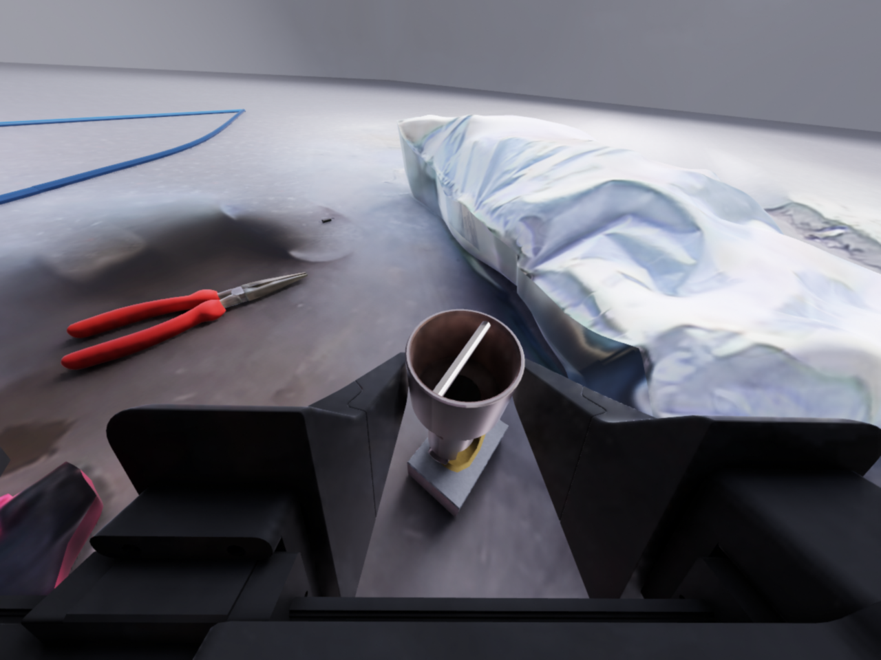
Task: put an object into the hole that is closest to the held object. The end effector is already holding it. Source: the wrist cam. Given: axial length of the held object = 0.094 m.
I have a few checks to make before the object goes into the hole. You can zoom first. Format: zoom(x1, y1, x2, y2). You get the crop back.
zoom(330, 330, 550, 550)
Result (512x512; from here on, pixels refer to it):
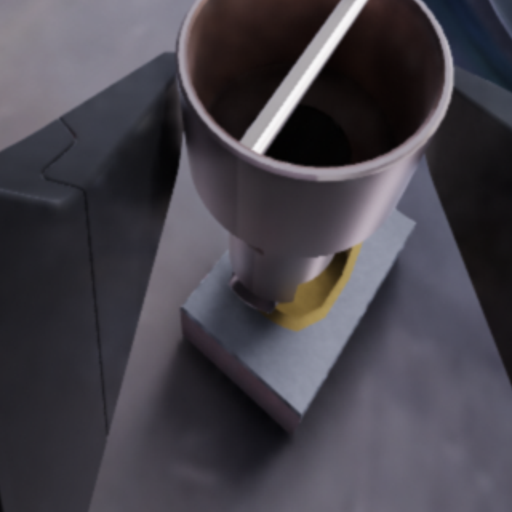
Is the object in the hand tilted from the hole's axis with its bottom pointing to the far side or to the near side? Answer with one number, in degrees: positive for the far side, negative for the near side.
+5
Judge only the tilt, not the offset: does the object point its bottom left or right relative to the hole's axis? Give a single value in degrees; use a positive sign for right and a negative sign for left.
+1
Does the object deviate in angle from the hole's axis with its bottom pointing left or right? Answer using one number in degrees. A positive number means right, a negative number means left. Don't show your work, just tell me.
+1
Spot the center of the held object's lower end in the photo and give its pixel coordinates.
[279, 248]
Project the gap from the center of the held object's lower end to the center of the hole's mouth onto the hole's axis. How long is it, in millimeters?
4 mm
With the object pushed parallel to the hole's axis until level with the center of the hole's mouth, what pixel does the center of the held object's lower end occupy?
[278, 253]
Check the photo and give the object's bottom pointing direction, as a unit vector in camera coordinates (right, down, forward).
[-0.03, 0.65, 0.76]
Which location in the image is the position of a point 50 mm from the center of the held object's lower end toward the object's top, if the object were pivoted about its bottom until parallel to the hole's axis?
[299, 154]
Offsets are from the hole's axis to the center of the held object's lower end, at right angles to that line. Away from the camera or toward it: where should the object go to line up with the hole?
Away from it
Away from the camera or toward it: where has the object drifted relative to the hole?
Toward it
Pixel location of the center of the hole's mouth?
[305, 251]
